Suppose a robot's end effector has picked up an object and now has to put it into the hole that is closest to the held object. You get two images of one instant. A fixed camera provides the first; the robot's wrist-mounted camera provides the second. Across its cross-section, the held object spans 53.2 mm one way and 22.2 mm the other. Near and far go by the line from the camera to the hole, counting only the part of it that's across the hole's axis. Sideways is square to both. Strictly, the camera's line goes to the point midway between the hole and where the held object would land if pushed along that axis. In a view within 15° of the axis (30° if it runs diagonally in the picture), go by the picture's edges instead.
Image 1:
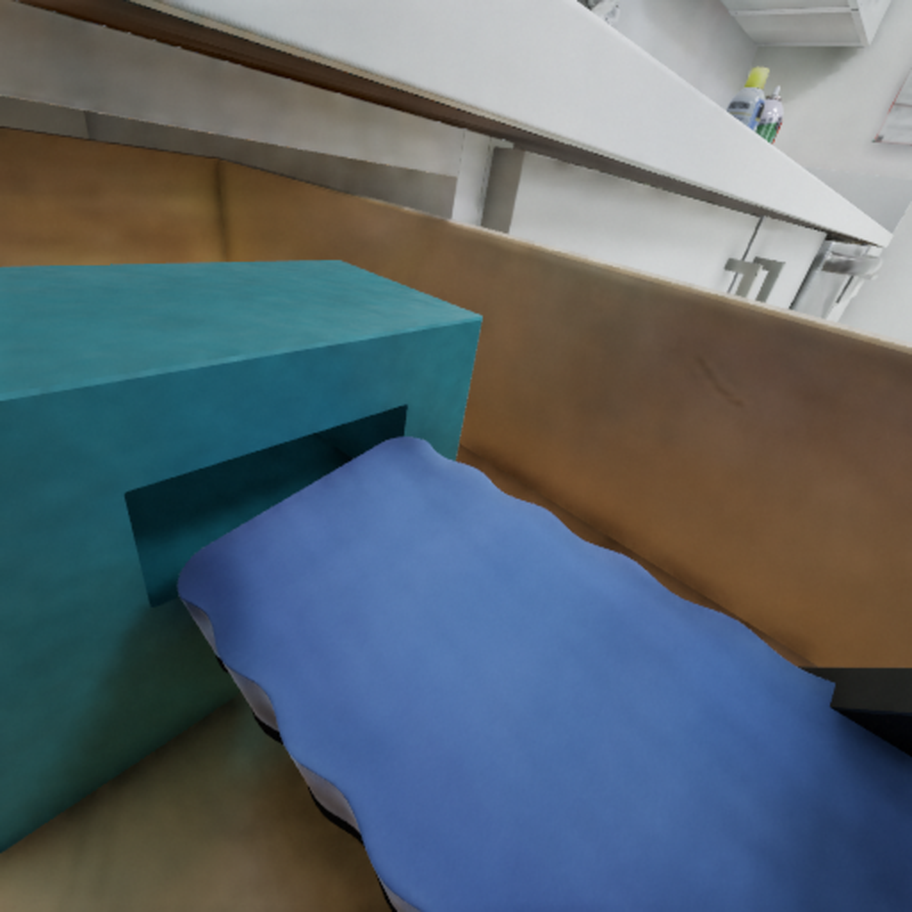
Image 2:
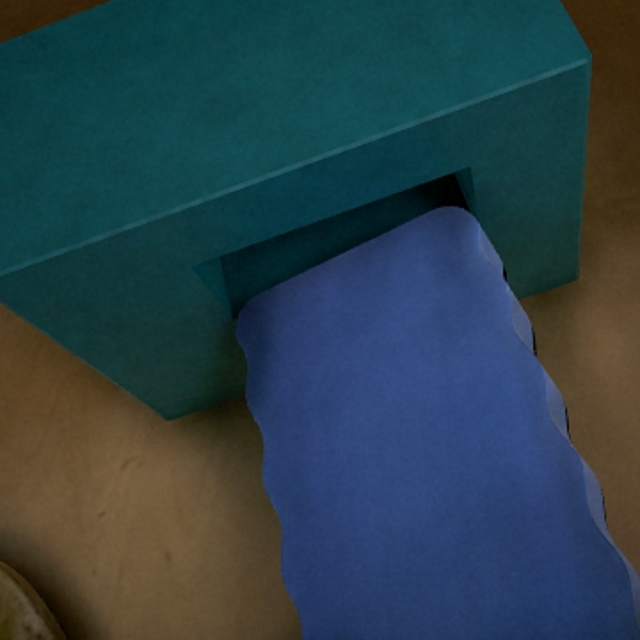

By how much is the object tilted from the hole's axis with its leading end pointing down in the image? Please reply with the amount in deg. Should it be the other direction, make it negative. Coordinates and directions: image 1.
1
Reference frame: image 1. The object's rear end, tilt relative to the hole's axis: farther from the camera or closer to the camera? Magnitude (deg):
closer, 1 degree
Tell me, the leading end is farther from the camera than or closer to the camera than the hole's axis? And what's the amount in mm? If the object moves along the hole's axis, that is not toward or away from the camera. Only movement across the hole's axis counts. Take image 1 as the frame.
farther, 8.0 mm
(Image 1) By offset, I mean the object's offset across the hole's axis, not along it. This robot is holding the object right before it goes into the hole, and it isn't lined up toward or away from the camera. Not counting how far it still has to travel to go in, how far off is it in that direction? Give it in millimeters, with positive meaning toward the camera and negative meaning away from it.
-8.0 mm
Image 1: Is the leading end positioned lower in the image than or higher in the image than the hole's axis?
lower
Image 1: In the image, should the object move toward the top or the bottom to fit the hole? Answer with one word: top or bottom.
top
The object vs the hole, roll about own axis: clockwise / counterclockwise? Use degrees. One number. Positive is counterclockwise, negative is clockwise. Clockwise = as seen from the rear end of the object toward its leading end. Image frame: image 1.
11
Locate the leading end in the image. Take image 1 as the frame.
(311, 527)
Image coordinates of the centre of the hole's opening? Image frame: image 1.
(297, 492)
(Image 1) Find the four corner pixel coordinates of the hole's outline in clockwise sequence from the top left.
(120, 493), (407, 403), (397, 491), (151, 609)
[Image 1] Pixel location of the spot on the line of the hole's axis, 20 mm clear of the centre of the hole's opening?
(363, 549)
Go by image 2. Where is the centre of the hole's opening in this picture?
(343, 249)
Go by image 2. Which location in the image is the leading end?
(362, 273)
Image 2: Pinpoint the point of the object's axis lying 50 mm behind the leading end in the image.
(436, 510)
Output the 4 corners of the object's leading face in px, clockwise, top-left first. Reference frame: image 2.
(241, 298), (446, 199), (479, 250), (293, 336)
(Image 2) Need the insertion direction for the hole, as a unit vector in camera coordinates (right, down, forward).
[-0.26, -0.83, 0.49]
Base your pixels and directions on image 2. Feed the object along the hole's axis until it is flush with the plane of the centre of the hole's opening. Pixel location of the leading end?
(360, 266)
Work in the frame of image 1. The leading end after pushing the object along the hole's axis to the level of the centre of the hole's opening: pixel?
(305, 522)
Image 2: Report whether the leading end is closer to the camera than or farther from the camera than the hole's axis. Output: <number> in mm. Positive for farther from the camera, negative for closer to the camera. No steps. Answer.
8.3
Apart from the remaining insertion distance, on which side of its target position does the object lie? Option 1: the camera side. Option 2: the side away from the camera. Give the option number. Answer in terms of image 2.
2
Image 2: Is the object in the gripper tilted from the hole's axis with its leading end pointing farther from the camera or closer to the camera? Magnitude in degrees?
farther, 1 degree
